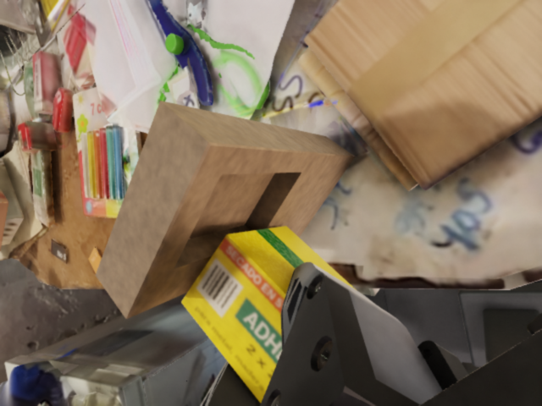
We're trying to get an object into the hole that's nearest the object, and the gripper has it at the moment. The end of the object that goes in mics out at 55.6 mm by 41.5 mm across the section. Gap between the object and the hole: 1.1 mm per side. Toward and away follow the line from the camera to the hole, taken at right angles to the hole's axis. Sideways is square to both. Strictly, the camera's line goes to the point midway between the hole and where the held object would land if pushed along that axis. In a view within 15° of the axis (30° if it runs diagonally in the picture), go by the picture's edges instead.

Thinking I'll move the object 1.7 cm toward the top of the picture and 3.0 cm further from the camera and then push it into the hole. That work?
No. That move goes the wrong way. Roll the object 6.7° anticlockwise, as seen from its back end. Shift the object 1.7 cm toward the top of the picture and 3.0 cm nearer to the camera. Then slide it straight in.
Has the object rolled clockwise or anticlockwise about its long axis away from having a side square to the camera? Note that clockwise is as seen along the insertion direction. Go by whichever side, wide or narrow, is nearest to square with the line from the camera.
Anticlockwise
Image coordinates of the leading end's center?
(238, 258)
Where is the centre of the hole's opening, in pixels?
(245, 215)
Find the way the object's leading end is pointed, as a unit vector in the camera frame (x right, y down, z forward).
[-0.70, -0.60, 0.38]
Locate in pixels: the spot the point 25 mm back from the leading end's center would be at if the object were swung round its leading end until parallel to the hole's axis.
(272, 294)
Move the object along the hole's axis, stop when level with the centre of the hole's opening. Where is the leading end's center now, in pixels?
(236, 257)
